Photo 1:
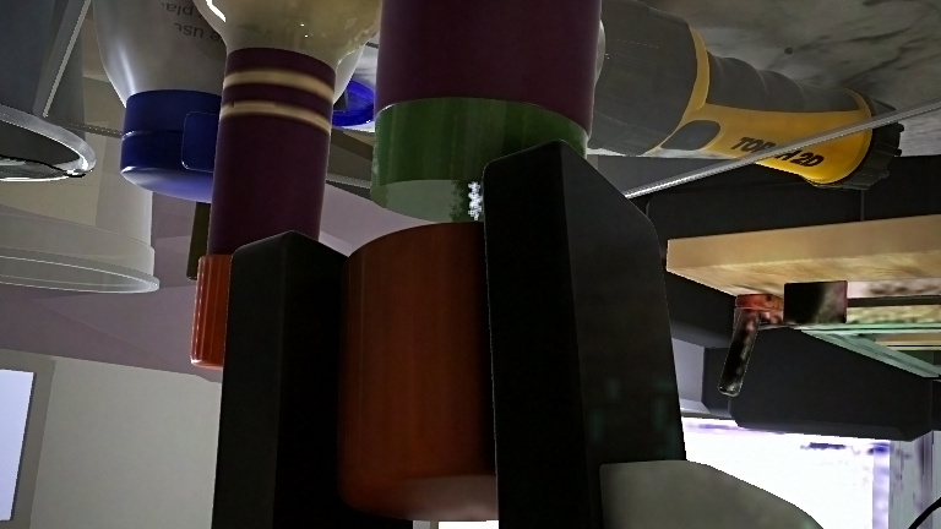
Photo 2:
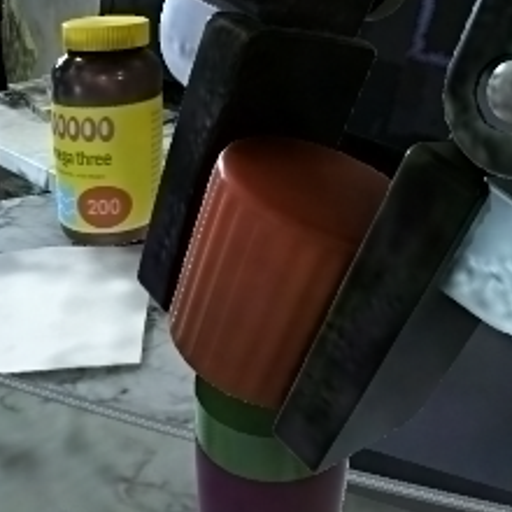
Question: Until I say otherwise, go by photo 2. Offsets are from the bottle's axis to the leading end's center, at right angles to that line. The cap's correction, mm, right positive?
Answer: 1.6 mm

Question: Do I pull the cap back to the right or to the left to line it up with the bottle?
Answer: right

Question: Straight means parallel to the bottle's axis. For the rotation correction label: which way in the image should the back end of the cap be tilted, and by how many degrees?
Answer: Left, 16.0°

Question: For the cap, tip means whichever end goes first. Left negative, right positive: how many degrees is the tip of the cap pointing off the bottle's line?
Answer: -16.0°

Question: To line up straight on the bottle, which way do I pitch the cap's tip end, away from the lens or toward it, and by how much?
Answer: Toward the lens, 3.0°

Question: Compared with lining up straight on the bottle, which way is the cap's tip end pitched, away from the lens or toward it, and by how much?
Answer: Away from the lens, 3.0°

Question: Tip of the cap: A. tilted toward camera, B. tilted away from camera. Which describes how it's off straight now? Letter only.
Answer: B
